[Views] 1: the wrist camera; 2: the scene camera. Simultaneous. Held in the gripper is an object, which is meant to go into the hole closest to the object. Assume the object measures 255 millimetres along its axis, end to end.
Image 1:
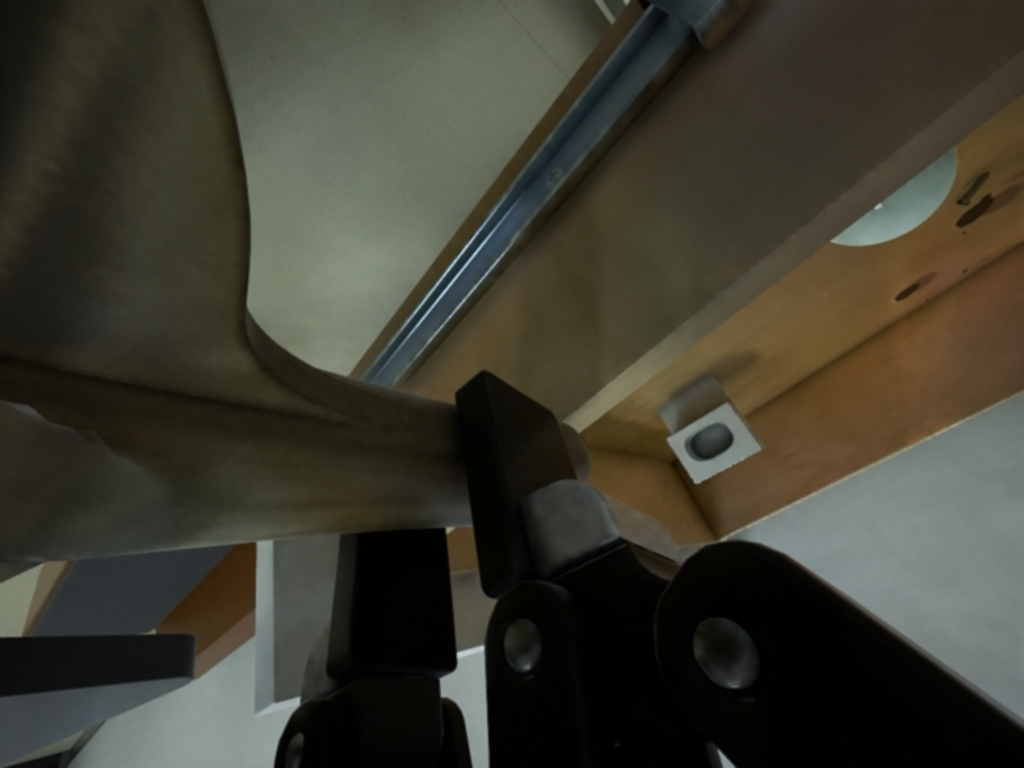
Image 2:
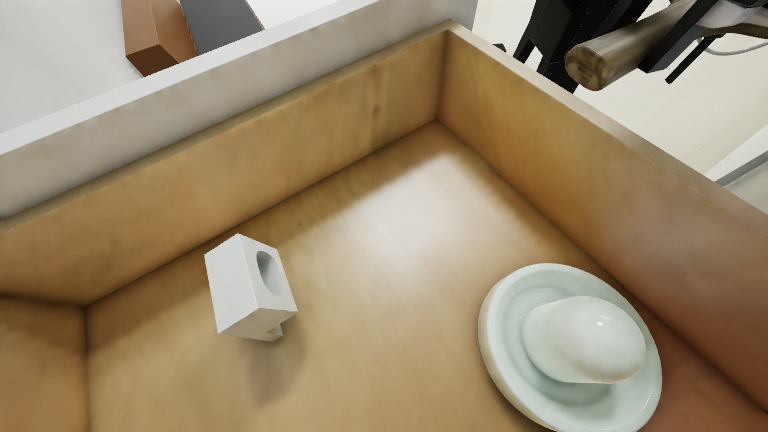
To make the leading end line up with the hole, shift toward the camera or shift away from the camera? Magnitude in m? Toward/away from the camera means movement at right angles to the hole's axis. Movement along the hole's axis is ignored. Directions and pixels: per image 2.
Toward, 0.002 m
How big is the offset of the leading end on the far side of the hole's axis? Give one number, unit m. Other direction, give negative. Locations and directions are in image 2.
0.002
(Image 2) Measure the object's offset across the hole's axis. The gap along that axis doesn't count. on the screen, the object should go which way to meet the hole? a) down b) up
a
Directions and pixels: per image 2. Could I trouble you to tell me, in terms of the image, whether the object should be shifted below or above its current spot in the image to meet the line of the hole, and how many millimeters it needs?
Below, 2 mm
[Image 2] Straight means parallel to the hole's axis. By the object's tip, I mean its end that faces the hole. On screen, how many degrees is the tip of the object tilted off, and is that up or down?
7°, up
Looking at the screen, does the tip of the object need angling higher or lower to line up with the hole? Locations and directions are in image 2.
Lower
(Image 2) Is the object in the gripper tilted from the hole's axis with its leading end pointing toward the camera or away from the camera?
Toward
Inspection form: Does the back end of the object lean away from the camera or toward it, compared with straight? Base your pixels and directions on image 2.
The back end leans 3° away from the camera.
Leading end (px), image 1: (537, 474)
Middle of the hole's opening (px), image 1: (708, 441)
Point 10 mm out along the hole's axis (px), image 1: (705, 442)
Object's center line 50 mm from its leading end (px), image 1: (393, 463)
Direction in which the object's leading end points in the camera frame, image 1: [0.54, 0.21, 0.81]
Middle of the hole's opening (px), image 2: (270, 272)
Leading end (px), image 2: (584, 69)
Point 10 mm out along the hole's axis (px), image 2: (283, 264)
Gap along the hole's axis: 0.234 m
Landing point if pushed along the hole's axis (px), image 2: (270, 269)
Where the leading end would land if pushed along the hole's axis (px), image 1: (703, 442)
